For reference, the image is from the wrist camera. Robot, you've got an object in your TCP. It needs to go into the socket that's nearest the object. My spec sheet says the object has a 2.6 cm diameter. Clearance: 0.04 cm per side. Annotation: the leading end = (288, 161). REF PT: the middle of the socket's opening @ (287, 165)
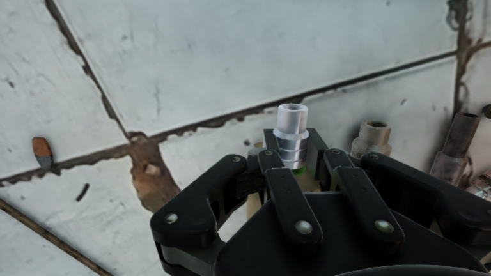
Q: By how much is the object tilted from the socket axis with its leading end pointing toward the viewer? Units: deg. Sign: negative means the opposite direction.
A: 0

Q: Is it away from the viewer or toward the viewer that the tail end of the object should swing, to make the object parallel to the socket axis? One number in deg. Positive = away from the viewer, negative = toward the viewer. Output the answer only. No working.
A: 0
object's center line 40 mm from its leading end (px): (292, 110)
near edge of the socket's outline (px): (287, 175)
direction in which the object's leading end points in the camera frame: [0.00, 0.92, 0.40]
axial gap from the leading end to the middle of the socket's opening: 5.8 mm
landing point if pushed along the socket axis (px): (288, 167)
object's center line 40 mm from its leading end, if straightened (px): (292, 110)
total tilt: 1 degree
